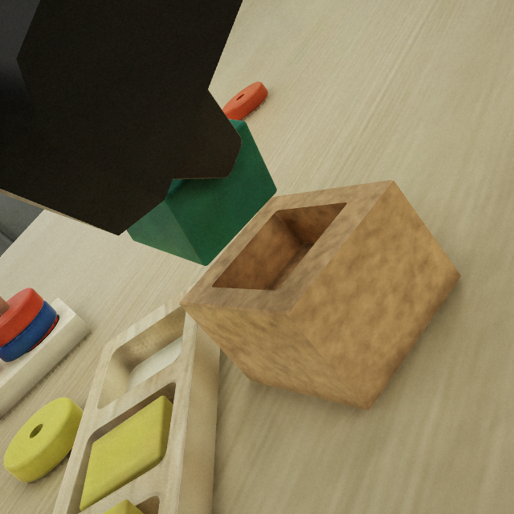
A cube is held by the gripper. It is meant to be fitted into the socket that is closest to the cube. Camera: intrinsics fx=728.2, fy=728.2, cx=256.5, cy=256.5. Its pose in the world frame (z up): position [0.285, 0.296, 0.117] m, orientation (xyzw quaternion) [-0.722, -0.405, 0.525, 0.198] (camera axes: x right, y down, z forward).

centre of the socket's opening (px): (276, 246)
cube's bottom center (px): (204, 217)
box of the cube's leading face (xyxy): [132, 173, 279, 268]
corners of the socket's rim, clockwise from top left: (276, 210), (348, 202), (276, 290), (210, 287)
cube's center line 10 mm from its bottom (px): (189, 190)
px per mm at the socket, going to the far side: 1.3
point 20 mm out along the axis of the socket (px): (234, 195)
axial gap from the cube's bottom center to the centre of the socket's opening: 19 mm
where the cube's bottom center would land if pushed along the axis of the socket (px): (244, 263)
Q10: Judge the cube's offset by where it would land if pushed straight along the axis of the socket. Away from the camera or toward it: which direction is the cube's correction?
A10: Toward the camera.
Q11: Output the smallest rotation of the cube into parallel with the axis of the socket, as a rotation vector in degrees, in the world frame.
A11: [12, -15, 0]
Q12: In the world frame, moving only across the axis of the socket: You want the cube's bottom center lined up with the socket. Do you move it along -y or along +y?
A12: +y
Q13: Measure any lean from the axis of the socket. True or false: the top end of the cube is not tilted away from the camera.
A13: True
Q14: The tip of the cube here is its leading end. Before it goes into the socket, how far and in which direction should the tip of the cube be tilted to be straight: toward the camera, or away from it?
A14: 17° toward the camera
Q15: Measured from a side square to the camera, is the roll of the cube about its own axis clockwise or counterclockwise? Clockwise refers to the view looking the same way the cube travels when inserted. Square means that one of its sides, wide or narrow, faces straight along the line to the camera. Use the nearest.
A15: counterclockwise
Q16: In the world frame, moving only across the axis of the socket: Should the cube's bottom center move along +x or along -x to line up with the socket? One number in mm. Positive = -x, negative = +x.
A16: -5
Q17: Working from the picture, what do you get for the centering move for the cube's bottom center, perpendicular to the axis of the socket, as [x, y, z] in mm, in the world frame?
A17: [4.6, 11.3, 0.0]
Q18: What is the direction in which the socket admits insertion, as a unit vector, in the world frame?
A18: [0.00, 0.00, -1.00]
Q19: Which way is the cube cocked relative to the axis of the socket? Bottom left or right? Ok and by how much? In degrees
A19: left, 10°
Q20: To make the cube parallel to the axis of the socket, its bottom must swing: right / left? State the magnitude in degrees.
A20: right, 10°
